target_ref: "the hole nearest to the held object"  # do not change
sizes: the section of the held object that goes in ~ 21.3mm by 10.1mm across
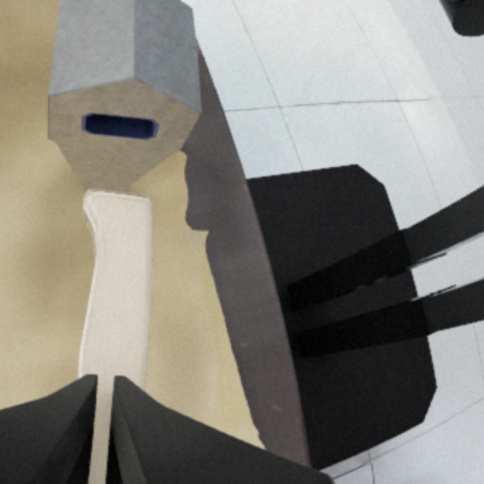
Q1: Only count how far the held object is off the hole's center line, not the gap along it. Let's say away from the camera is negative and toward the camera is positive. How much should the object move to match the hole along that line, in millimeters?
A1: -3.3 mm
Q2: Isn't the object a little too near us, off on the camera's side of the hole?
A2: Yes
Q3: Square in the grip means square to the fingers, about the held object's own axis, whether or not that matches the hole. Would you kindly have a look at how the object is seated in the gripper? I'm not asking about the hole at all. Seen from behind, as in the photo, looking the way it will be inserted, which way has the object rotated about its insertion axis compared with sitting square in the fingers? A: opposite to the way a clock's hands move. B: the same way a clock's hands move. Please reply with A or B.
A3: B
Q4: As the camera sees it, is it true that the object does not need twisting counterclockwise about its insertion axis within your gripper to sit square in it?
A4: No
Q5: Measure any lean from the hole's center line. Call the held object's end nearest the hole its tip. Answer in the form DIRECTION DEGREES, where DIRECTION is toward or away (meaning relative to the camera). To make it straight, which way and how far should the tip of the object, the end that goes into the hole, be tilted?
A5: toward 7
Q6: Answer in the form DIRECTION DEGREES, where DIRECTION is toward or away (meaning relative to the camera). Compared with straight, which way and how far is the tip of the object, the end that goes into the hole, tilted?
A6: away 7
